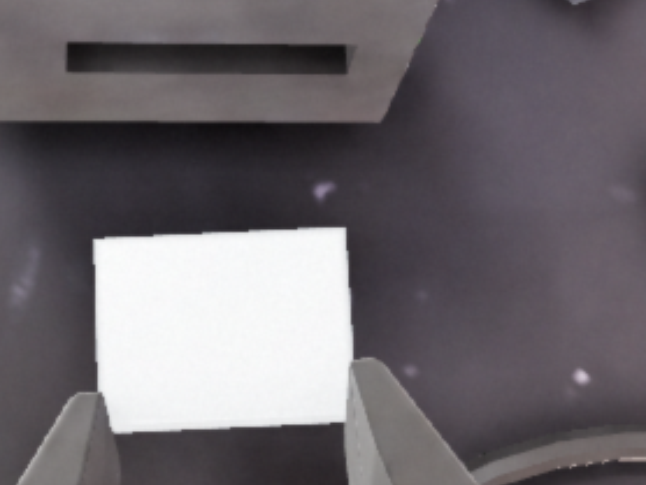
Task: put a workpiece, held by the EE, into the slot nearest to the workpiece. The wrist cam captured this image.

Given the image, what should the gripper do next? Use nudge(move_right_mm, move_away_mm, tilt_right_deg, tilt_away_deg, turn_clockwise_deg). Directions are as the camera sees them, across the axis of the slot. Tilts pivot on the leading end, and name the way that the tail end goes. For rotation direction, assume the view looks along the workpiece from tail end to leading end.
nudge(-0.5, -6.8, -1, -2, 5)
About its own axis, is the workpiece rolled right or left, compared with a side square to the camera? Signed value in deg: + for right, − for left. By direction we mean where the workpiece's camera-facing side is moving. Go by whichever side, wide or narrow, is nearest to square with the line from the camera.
-1
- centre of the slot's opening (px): [209, 59]
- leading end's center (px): [219, 236]
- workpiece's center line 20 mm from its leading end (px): [227, 415]
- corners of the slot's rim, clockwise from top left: [59, 42], [357, 45], [347, 74], [66, 72]
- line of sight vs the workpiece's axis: 72°
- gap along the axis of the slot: 17.5 mm
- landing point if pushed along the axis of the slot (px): [215, 90]
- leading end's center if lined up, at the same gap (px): [214, 214]
